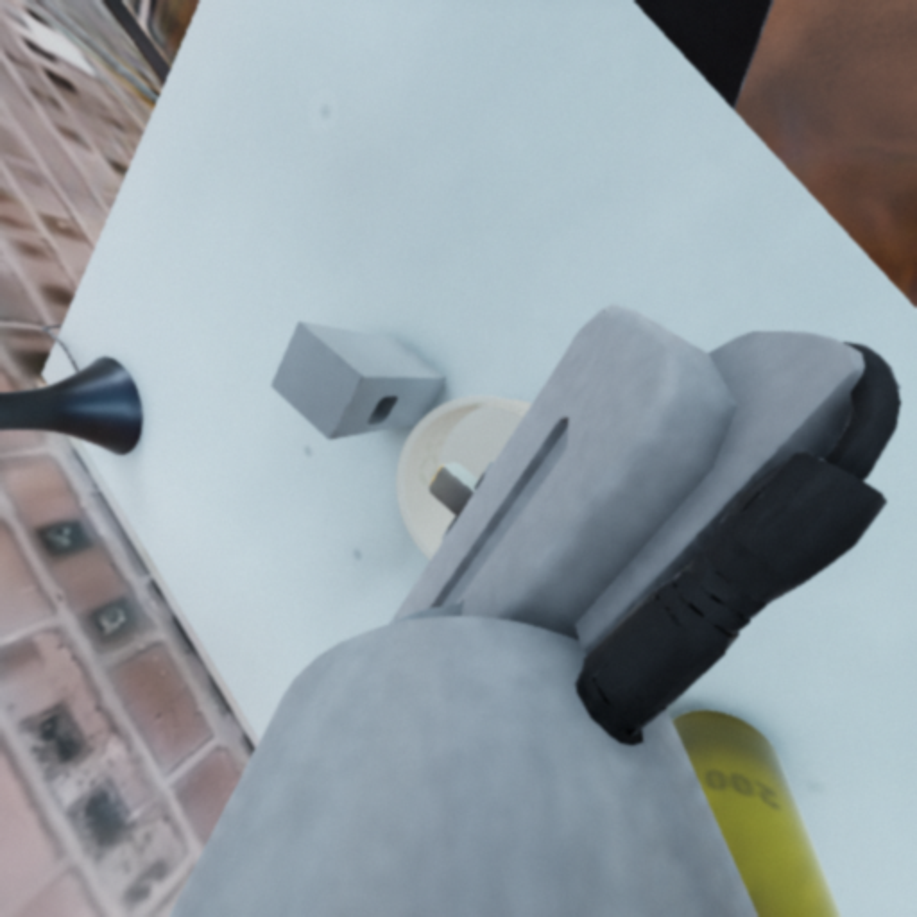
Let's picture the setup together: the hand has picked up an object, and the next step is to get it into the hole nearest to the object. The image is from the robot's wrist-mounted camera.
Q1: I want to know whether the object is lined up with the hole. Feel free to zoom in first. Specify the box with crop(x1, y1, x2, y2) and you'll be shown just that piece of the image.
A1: crop(320, 350, 510, 540)
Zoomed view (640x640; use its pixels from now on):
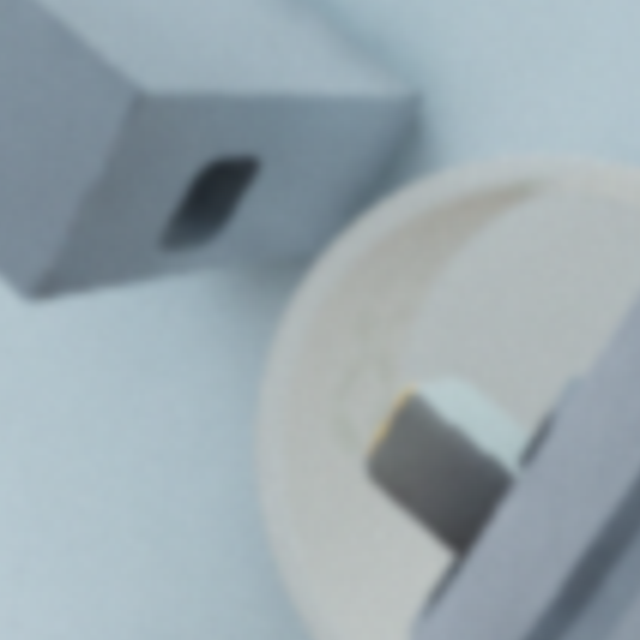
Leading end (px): (403, 418)
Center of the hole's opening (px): (209, 204)
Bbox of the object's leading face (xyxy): [352, 371, 453, 466]
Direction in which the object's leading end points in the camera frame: [-0.73, -0.60, 0.34]
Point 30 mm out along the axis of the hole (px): (340, 316)
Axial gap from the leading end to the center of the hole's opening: 51 mm
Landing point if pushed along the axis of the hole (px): (173, 217)

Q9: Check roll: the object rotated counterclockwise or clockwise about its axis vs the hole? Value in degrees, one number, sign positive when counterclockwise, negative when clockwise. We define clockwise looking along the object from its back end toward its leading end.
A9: 0

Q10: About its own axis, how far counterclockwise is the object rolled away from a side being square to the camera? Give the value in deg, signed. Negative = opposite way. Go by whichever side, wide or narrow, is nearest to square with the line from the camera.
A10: 26

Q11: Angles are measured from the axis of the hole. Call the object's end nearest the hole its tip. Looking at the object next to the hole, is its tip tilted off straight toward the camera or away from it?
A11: Its tip is tilted off away from the camera.

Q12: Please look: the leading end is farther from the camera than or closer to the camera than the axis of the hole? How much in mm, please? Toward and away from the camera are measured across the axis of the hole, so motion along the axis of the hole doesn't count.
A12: Can't tell exactly from this view: probably between 9 mm closer and 1 mm farther. A closer look or another angle would help.

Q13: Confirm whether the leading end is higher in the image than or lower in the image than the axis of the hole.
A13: Lower
